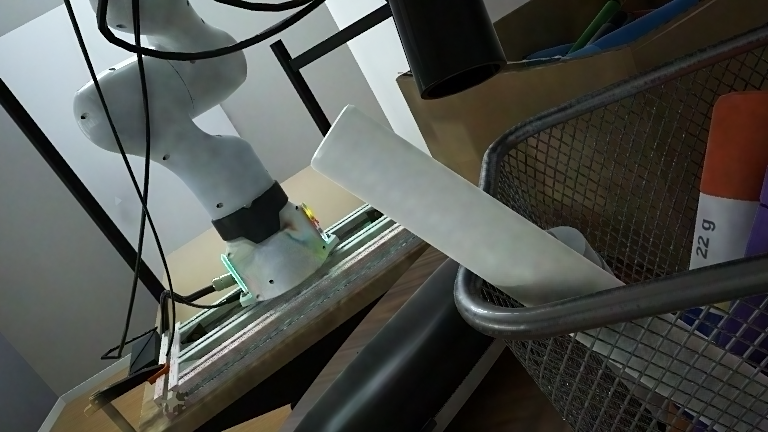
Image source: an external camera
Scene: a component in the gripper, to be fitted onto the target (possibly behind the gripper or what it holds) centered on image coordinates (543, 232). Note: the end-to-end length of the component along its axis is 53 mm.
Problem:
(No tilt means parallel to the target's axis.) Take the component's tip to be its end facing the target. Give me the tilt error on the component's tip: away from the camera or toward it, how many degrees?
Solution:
Toward the camera, 24°
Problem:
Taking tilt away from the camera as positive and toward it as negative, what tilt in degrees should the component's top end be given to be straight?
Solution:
-24°
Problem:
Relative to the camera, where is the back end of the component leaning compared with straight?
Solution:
Away from the camera
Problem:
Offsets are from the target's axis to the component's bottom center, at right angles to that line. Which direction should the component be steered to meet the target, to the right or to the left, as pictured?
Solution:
It should be steered to the right.
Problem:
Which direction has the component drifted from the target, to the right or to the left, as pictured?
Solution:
It has drifted to the left.
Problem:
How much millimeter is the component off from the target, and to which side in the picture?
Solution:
2.6 mm to the left
